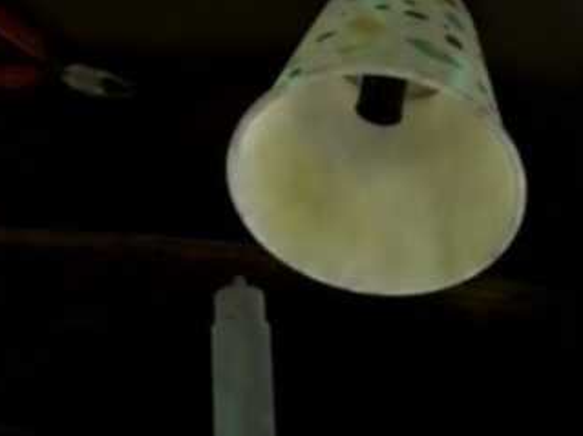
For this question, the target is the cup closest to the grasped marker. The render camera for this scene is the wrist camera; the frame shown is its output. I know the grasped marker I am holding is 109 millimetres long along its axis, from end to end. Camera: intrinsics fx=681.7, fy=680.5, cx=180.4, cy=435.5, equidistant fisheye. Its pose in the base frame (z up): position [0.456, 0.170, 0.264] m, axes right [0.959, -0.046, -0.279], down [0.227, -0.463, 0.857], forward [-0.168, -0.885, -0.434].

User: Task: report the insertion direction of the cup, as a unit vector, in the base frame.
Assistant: [0.00, 0.00, -1.00]

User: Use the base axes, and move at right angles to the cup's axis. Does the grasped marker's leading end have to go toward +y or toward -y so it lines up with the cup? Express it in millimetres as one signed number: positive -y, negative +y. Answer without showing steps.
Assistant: -14

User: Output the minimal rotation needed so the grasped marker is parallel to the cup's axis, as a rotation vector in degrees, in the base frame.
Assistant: [-12, -16, 0]

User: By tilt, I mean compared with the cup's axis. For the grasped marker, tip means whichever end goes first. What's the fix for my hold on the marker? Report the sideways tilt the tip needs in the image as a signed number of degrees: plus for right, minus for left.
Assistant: 16°

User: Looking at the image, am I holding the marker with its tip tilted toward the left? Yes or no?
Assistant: Yes

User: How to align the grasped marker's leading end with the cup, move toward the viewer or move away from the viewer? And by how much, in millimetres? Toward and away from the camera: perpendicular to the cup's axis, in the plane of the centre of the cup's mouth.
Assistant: 16 mm toward

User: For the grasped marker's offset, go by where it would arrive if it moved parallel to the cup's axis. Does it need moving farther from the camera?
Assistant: No.

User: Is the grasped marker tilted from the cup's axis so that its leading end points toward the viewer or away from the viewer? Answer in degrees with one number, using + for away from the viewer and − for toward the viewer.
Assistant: -11

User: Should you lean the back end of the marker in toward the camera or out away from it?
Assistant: toward
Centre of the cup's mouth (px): (375,195)
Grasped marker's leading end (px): (238,276)
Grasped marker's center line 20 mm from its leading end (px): (240,340)
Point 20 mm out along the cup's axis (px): (367,242)
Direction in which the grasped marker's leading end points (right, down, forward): [0.00, -0.96, 0.27]
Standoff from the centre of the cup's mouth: 31 mm
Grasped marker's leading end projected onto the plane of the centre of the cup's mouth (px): (260,206)
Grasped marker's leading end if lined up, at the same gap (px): (363,269)
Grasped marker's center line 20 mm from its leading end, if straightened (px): (220,330)
